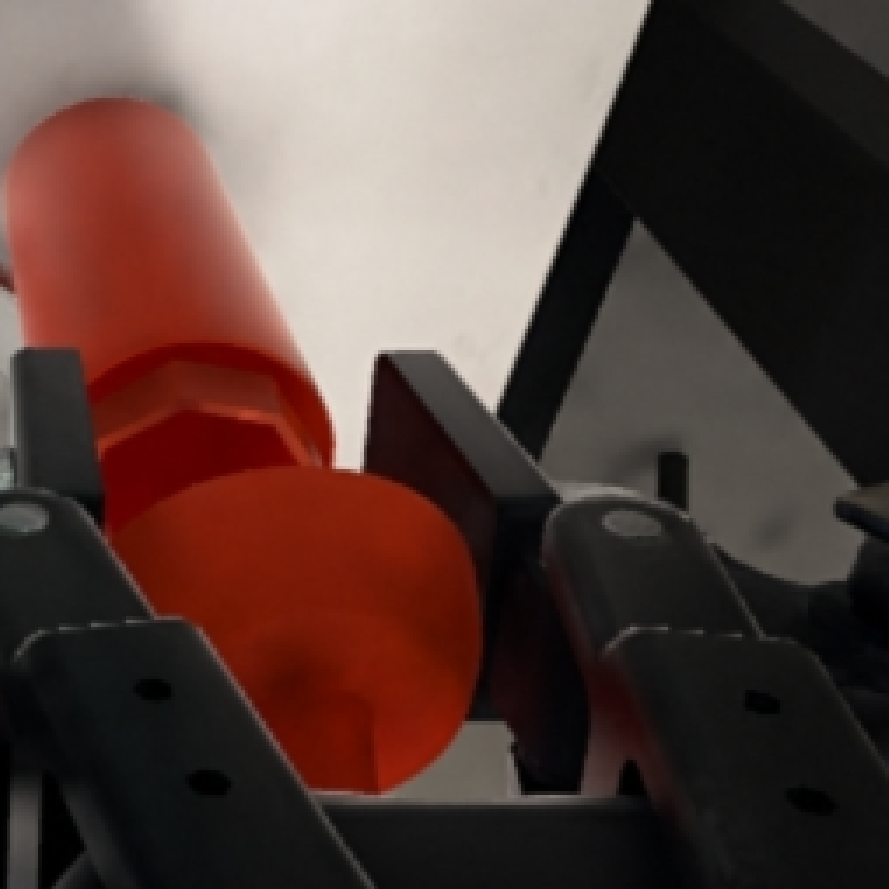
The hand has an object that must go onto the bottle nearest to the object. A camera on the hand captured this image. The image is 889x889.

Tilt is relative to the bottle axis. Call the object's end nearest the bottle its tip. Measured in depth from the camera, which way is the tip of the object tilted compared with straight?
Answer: Toward the camera
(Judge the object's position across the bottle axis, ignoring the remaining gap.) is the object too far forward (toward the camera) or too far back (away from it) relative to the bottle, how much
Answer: too far forward, 15.0 mm
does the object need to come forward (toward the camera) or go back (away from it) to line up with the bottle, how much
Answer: back, 15.0 mm
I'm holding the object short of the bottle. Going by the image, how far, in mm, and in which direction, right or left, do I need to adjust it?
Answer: 5.0 mm, left
